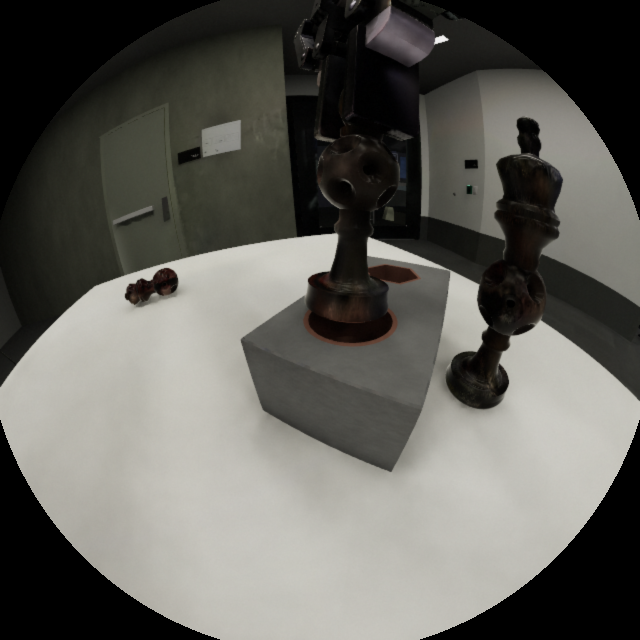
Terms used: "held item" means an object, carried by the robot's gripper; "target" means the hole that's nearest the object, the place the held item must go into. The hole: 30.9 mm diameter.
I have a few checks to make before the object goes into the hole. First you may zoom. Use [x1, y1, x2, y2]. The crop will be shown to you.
[130, 80, 490, 440]
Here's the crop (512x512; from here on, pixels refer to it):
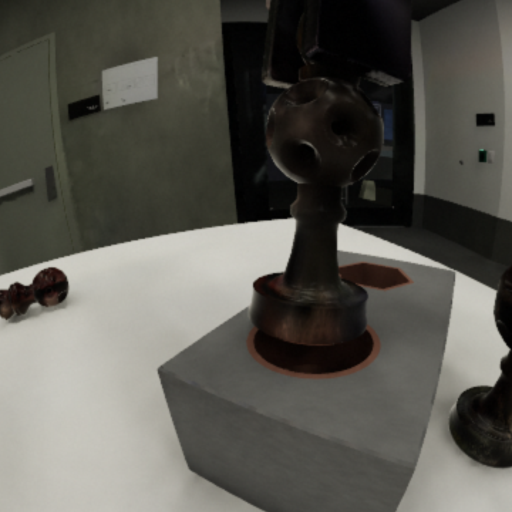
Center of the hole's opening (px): [313, 337]
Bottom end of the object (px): [307, 319]
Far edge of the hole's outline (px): [313, 311]
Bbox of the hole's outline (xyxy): [253, 311, 373, 373]
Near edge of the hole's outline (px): [313, 374]
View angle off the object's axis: 66.9 degrees
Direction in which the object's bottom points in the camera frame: [-0.05, 0.89, 0.46]
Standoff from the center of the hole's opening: 4 mm
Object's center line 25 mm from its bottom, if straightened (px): [307, 222]
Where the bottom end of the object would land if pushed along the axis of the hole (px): [307, 334]

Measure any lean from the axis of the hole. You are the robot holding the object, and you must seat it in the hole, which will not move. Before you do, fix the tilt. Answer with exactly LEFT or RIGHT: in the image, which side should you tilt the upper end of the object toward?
LEFT

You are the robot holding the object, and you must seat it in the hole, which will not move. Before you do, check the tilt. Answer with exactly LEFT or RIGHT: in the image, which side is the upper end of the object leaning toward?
RIGHT

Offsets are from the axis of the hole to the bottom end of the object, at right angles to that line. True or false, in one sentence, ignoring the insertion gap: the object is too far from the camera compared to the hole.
True, it is too far from the camera.

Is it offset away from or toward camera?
Away

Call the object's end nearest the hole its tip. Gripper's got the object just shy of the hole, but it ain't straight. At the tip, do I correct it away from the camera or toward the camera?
Away

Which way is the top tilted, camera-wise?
Away from the camera.
